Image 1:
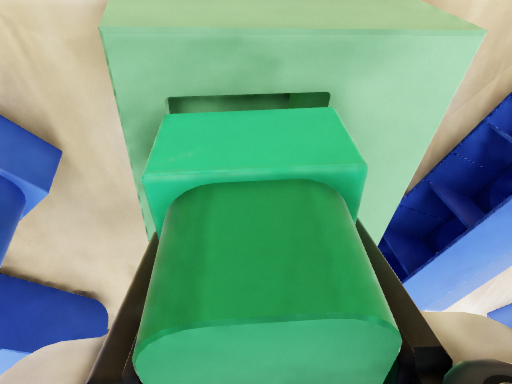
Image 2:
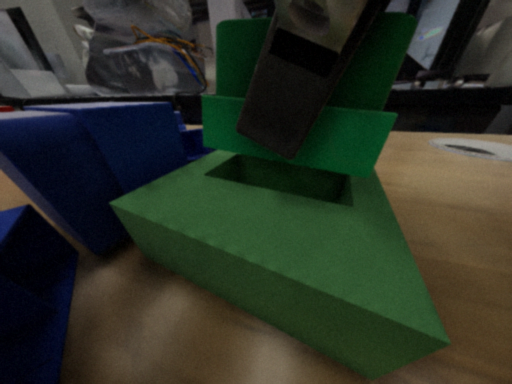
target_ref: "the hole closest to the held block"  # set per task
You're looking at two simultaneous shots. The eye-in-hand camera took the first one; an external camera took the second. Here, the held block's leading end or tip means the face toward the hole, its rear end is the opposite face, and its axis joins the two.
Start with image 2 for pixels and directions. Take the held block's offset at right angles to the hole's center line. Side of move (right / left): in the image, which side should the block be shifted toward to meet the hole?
Left

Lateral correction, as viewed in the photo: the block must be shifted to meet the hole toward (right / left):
Left

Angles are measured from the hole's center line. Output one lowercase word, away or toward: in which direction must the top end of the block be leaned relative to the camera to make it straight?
toward

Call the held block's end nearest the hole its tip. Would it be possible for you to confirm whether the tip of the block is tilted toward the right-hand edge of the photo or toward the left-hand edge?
It is tilted toward the left-hand edge.

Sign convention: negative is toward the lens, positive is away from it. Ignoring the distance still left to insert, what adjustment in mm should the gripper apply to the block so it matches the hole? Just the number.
1
